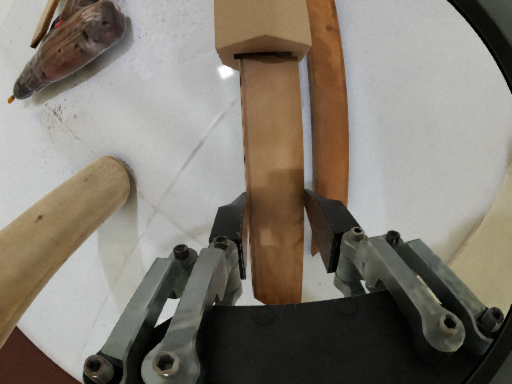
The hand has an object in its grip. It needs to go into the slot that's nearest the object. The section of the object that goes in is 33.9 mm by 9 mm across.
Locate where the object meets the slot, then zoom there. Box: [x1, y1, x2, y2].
[130, 20, 390, 280]
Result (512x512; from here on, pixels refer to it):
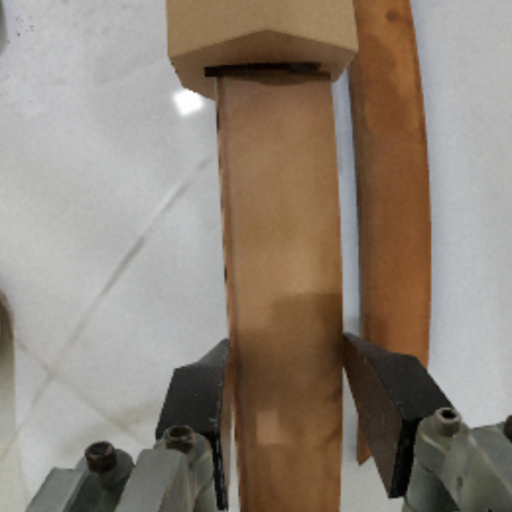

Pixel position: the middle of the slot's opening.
x=262, y=68

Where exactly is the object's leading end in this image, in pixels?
x=272, y=72

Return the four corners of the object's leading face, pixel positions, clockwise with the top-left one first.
x=217, y=66, x=330, y=70, x=321, y=80, x=214, y=78

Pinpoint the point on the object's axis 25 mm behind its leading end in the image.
x=277, y=150

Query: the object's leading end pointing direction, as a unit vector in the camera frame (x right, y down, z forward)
[-0.05, -0.98, -0.21]

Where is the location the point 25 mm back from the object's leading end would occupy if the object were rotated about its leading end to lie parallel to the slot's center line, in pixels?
x=278, y=151

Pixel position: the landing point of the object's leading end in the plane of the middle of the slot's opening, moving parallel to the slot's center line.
x=271, y=68

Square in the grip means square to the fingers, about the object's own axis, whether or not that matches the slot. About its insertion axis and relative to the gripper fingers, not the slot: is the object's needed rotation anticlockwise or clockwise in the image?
anticlockwise

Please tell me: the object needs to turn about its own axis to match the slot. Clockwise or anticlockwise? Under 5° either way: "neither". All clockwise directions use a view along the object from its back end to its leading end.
Anticlockwise

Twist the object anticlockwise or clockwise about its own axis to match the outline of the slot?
Anticlockwise

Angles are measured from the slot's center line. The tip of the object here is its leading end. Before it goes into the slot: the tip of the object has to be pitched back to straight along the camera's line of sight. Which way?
Toward the lens

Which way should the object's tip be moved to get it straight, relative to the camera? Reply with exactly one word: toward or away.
toward

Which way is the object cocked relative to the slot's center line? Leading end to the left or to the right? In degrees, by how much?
0°
